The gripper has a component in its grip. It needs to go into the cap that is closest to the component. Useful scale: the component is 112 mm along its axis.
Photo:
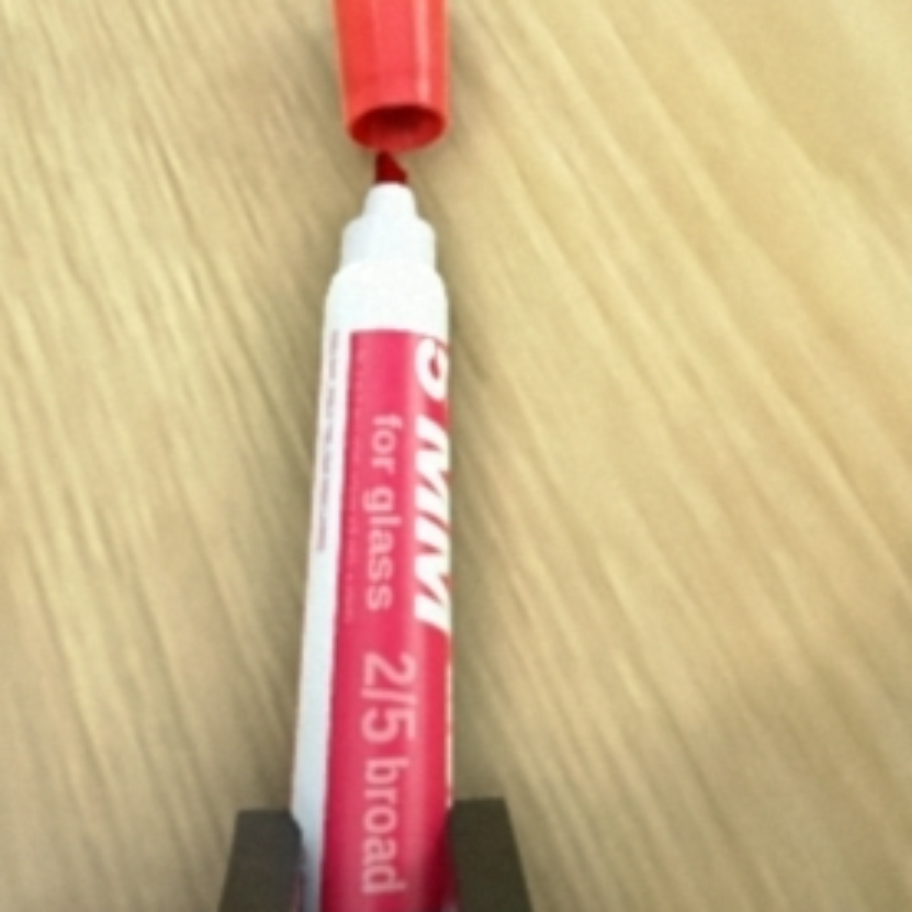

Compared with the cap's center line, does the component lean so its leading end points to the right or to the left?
Right
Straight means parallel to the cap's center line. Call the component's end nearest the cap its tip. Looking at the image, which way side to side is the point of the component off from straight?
Right
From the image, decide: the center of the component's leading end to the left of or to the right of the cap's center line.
Left
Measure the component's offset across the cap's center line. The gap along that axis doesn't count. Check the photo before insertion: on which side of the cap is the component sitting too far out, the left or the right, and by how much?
The left, 2 mm
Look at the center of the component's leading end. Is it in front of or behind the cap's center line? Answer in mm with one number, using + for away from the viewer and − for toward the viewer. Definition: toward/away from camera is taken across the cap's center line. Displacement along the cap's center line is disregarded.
2
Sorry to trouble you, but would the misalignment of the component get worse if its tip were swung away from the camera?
Yes
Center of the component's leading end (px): (386, 156)
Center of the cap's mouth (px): (397, 128)
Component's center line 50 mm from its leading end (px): (375, 494)
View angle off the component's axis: 58°
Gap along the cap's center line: 3 mm
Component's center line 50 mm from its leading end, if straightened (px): (408, 495)
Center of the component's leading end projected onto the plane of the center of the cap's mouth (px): (385, 136)
